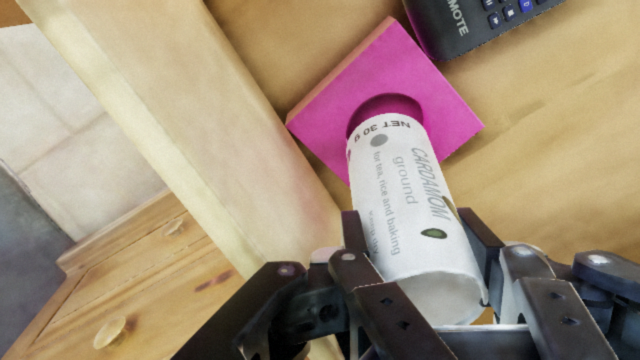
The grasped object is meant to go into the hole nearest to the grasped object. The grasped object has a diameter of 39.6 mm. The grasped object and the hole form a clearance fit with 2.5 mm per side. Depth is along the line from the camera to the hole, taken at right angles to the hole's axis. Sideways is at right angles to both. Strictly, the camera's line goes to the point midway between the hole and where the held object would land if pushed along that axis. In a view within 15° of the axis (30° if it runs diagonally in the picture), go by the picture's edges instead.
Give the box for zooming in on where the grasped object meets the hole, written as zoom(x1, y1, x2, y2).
zoom(210, 10, 560, 360)
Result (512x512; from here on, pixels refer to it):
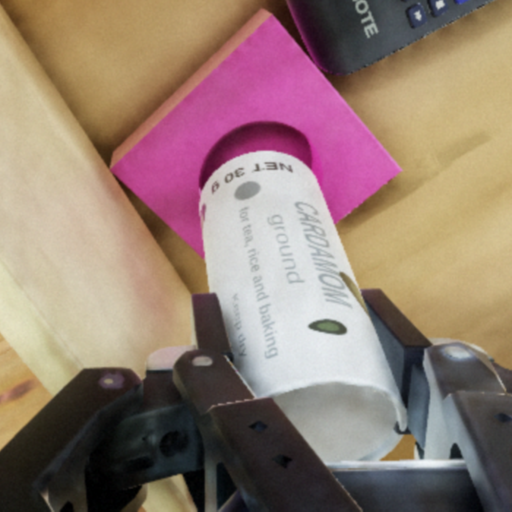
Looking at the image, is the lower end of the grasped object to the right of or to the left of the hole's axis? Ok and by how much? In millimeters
3 mm left
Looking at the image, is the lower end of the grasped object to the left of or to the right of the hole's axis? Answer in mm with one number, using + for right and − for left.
-3
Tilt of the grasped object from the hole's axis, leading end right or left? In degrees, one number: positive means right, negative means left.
5
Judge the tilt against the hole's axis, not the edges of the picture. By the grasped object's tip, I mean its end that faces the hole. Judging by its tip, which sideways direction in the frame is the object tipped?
Right
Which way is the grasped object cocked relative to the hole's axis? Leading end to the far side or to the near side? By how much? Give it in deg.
13° to the near side
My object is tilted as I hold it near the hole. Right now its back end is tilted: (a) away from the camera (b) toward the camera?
a
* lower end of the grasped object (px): [258, 200]
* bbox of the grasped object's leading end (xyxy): [199, 149, 318, 246]
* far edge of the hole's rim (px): [282, 232]
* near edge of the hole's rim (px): [236, 127]
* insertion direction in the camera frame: [-0.01, -0.44, 0.90]
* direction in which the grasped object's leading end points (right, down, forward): [-0.03, -0.64, 0.76]
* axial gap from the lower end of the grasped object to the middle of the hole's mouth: 19 mm
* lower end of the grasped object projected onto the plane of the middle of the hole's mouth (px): [250, 181]
